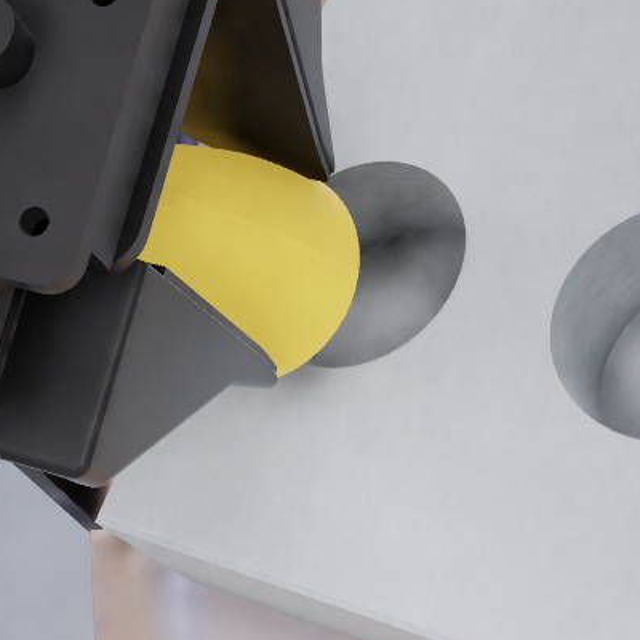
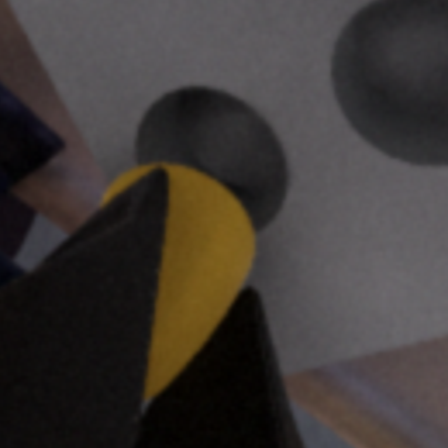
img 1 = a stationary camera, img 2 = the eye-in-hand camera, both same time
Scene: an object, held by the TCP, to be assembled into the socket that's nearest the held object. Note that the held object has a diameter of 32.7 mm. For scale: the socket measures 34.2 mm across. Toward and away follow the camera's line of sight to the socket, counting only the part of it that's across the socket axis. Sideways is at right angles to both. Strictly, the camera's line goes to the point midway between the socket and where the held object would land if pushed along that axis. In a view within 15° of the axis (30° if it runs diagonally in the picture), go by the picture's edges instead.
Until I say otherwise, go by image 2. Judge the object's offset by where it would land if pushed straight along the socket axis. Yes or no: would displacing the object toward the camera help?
Yes
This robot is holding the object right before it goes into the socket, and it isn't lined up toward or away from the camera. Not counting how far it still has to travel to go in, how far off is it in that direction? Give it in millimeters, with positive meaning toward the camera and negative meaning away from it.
-11.9 mm
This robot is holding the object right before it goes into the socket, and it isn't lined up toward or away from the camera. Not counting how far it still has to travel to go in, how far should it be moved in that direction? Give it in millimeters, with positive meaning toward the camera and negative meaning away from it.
+11.9 mm
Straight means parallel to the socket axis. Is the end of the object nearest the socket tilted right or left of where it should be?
left
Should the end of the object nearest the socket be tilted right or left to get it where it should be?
right
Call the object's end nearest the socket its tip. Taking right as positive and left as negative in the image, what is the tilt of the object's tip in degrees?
-10°
